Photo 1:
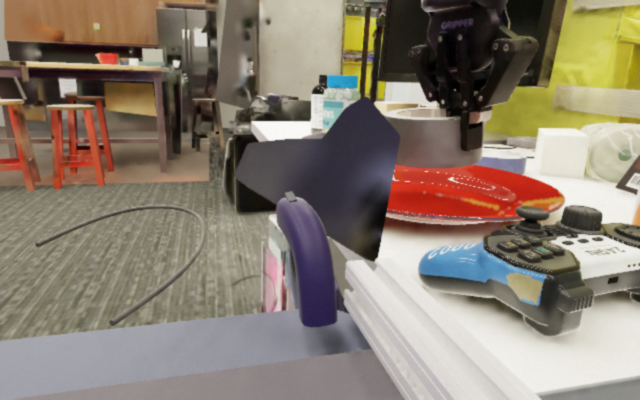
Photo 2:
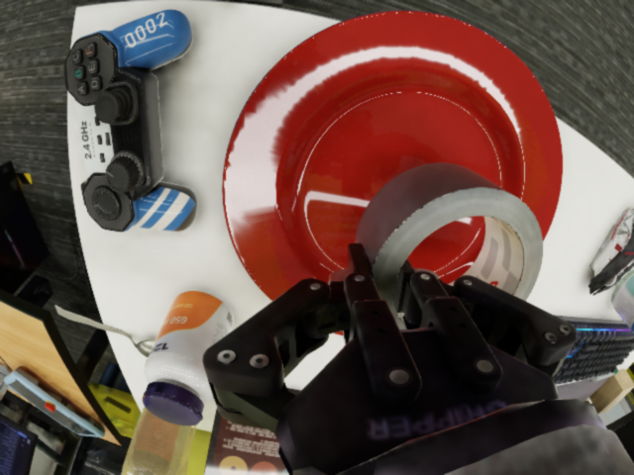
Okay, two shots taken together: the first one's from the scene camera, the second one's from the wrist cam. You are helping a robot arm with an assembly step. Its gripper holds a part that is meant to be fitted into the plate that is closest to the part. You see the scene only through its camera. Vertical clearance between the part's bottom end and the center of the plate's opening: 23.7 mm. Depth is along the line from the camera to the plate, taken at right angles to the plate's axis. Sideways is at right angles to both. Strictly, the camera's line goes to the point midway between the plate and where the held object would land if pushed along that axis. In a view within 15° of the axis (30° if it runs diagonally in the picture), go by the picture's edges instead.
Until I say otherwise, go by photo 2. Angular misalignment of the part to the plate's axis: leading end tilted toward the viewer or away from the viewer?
Away

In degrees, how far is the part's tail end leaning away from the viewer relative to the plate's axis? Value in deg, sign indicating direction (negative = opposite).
-4.1

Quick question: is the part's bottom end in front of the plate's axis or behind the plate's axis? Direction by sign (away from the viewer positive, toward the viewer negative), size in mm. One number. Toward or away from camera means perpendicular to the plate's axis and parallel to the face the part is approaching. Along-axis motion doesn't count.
11

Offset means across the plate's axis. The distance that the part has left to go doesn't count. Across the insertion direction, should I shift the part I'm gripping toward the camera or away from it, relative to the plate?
I should shift it toward the camera.

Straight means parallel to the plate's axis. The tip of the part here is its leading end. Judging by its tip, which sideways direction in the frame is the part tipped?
Left
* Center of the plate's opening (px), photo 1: [428, 180]
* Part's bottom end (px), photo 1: [431, 156]
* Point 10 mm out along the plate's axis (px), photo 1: [429, 171]
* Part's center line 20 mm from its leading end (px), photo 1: [431, 138]
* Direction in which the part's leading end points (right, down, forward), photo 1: [0.05, 0.95, 0.31]
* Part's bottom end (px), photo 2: [434, 241]
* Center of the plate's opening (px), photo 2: [414, 214]
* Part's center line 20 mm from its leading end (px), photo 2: [446, 257]
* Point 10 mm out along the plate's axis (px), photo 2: [419, 221]
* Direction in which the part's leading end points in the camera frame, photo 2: [-0.01, -0.44, 0.90]
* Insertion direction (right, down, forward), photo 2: [-0.02, -0.51, 0.86]
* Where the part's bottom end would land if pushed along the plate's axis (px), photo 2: [423, 223]
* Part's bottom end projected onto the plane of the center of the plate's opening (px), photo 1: [428, 178]

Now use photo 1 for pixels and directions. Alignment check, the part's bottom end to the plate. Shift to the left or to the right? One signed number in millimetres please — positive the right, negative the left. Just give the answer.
0
